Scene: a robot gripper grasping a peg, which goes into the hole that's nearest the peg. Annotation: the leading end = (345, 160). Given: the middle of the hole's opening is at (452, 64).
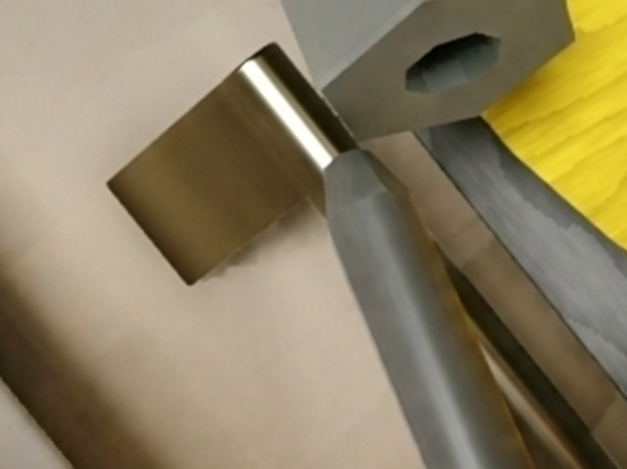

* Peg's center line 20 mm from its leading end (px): (444, 390)
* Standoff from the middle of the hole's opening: 1.9 mm
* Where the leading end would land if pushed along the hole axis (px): (337, 139)
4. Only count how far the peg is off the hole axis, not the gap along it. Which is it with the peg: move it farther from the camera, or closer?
Move it closer to the camera, 4.2 mm.
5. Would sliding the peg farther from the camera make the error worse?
Yes
